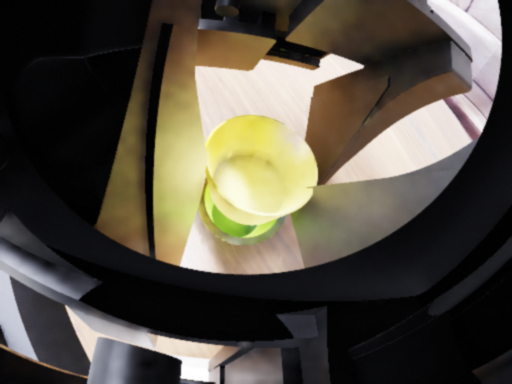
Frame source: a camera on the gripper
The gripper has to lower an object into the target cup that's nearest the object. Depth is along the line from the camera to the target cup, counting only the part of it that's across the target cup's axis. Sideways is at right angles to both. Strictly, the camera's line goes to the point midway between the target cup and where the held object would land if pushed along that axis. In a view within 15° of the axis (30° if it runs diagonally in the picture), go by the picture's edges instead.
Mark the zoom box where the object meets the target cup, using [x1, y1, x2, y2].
[150, 110, 320, 280]
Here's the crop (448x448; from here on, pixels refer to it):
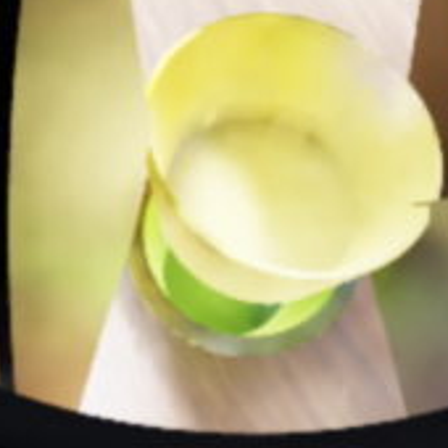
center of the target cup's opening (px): (247, 233)
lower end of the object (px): (261, 202)
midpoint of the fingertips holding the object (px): (262, 199)
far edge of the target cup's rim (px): (288, 153)
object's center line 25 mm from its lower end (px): (296, 137)
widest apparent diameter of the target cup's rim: 204 px
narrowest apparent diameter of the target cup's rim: 189 px
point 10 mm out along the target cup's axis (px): (255, 217)
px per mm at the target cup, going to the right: 4.4
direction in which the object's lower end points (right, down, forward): [-0.26, 0.42, 0.87]
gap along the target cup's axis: 17.0 mm
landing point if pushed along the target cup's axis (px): (246, 231)
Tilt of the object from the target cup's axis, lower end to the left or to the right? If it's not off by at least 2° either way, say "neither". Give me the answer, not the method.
neither
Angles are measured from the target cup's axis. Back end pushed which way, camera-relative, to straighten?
Toward the camera.
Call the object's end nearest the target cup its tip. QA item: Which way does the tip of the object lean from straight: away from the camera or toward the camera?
The tip leans 4° toward the camera.
